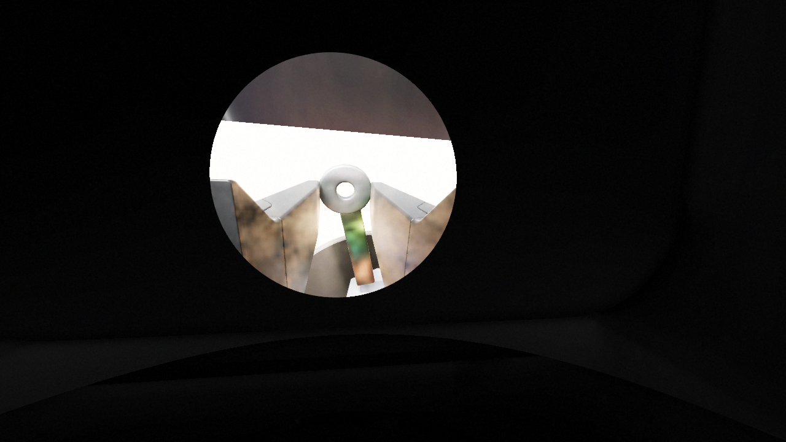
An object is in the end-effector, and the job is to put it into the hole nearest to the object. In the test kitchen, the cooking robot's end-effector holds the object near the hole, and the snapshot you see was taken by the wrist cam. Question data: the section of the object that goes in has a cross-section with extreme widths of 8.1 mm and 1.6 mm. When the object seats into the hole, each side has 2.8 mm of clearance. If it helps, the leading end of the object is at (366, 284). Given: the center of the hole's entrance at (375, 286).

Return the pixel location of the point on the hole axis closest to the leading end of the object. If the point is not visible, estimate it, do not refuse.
(375, 285)
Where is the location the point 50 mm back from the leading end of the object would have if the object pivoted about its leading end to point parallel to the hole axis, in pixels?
(344, 176)
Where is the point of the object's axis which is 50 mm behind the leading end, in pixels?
(342, 179)
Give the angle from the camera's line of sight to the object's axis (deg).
50 degrees
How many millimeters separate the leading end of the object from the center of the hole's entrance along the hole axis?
0.5 mm
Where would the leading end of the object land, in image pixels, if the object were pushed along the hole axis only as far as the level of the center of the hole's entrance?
(366, 284)
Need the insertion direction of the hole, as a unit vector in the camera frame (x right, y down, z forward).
[0.12, 0.89, 0.45]
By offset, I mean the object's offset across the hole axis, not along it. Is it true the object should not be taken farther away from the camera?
Yes
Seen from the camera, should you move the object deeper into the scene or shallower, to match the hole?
Shallower
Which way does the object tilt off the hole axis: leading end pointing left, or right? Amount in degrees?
Right, 1 degree
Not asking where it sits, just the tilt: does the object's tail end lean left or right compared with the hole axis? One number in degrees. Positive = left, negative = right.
1
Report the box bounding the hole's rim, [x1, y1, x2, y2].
[359, 280, 391, 292]
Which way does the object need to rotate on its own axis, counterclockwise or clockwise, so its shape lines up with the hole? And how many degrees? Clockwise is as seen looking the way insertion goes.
Clockwise, 10 degrees
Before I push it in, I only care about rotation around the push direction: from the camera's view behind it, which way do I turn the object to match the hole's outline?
Clockwise
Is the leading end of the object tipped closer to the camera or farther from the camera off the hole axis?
Farther
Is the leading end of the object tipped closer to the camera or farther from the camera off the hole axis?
Farther
